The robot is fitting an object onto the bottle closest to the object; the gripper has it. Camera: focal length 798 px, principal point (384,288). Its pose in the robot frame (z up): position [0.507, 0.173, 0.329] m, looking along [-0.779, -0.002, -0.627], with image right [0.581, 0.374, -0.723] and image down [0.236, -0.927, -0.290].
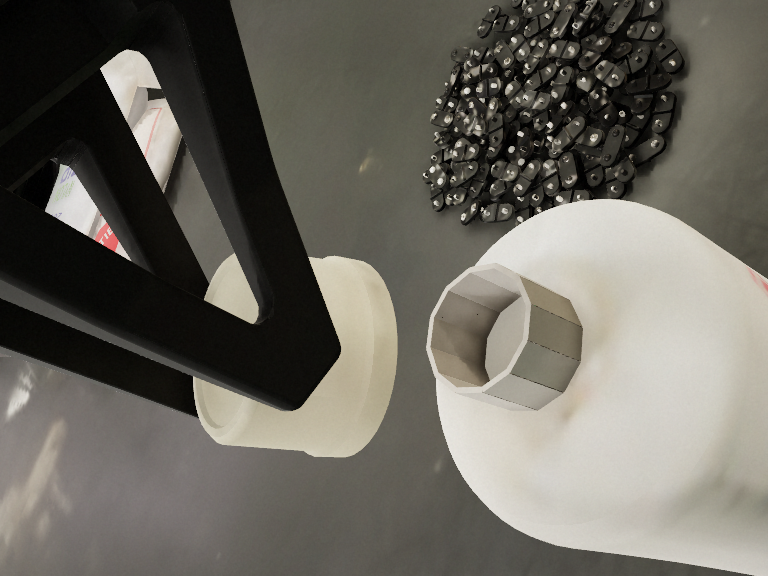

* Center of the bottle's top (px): (475,327)
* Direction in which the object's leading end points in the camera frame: [0.84, 0.15, 0.52]
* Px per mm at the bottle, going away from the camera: 3.1
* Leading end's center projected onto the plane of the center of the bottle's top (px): (470,396)

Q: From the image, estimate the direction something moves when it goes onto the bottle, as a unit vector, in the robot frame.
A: [0.00, 0.00, -1.00]

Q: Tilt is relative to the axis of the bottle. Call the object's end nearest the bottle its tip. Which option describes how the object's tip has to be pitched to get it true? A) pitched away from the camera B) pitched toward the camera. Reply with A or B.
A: A

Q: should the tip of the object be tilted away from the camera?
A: yes

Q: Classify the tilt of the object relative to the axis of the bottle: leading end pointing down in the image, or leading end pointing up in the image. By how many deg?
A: Up, 9.6°

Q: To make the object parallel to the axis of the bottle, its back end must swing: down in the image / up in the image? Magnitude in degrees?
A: Up, 9.6°

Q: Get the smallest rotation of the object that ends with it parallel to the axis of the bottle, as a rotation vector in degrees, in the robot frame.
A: [-10, 7, 0]

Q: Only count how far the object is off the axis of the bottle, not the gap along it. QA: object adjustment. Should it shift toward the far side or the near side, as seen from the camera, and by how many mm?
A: Far side, 6 mm

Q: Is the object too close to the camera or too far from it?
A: Too close

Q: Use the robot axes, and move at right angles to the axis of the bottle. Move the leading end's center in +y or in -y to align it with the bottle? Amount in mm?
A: +y, 15 mm
